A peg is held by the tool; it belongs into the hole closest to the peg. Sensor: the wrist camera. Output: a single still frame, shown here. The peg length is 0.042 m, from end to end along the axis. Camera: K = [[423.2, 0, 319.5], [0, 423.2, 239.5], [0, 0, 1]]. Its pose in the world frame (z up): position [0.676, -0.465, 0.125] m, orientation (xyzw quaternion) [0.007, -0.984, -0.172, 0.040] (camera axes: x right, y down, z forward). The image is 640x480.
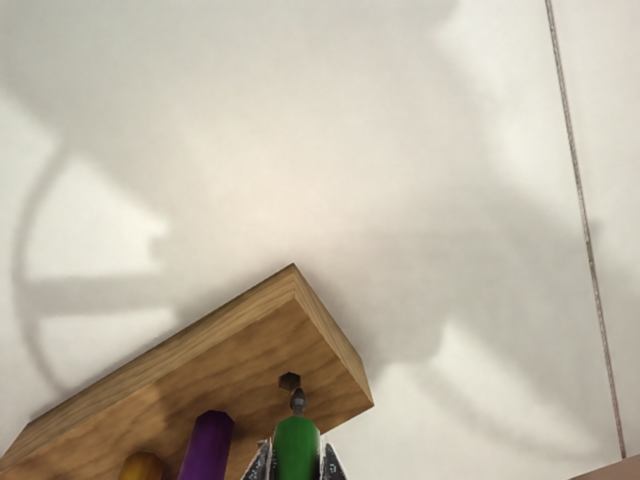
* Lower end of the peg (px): (299, 389)
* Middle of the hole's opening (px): (289, 382)
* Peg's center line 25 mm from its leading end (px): (294, 464)
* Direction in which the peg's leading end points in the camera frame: [0.00, -0.36, 0.93]
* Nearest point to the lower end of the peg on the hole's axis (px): (289, 385)
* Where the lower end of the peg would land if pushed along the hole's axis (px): (299, 386)

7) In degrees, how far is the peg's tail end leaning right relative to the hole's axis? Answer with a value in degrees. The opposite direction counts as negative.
-4.4

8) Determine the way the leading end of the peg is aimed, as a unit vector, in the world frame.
[-0.08, -0.02, -1.00]

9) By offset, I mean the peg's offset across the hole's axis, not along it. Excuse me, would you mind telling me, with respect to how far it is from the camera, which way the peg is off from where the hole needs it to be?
Too far from the camera

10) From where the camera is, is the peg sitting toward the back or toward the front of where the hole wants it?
back

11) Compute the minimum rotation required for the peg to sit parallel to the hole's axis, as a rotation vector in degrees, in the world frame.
[1, -4, 0]

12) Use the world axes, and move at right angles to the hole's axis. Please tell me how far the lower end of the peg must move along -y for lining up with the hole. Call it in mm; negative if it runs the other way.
1.6

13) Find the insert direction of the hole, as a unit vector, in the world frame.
[0.00, 0.00, -1.00]

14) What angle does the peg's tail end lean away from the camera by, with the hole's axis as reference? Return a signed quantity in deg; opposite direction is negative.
1.0

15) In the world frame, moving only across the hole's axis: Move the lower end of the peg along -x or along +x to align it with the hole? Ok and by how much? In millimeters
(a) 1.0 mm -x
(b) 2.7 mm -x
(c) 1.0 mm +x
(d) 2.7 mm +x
d
